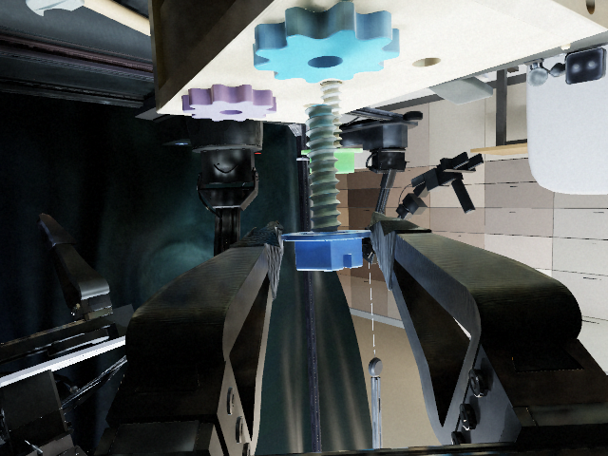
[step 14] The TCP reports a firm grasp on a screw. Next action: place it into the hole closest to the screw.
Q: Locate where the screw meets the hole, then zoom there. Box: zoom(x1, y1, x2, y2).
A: zoom(220, 10, 440, 230)
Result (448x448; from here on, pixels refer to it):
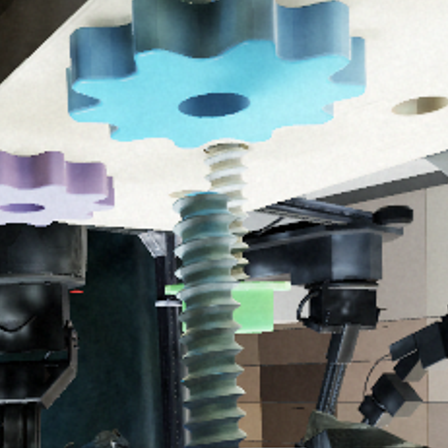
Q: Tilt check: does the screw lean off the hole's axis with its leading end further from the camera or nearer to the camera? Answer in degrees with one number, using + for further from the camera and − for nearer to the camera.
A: 4.4
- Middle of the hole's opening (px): [213, 106]
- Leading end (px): [200, 198]
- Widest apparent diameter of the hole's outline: 73 px
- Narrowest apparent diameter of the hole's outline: 25 px
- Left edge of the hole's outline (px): [177, 108]
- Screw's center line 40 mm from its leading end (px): [211, 416]
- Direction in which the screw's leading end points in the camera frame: [-0.05, -1.00, -0.03]
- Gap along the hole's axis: 16.7 mm
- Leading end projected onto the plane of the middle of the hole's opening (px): [196, 103]
